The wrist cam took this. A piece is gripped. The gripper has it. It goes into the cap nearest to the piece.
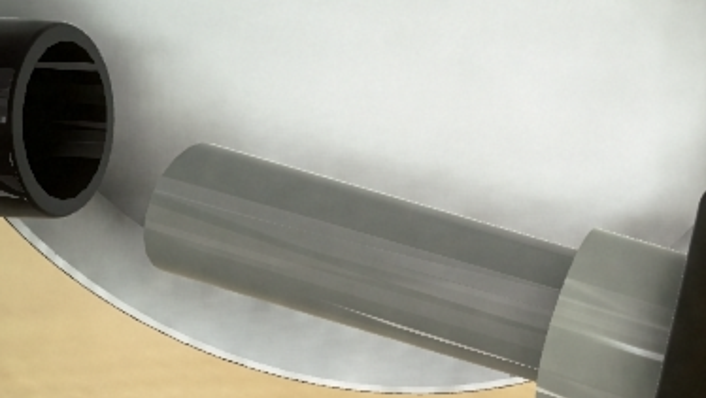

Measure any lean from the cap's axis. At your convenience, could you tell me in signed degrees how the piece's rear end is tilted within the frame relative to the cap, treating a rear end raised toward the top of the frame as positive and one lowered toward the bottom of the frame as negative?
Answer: -13.4°
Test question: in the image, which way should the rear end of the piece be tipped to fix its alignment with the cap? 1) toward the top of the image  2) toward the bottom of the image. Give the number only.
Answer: 1
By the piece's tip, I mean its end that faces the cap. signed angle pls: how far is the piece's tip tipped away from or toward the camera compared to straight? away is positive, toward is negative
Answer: +9.5°
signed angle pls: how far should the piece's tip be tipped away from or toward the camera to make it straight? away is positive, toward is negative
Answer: -9.5°
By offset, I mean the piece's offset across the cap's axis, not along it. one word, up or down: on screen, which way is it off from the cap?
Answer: down
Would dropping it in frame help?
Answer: No
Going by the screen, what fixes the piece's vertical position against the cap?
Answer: Bring it higher
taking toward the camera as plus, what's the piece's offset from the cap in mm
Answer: -1 mm
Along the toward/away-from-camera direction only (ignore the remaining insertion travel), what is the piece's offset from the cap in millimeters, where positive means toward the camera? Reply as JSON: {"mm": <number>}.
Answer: {"mm": -1}
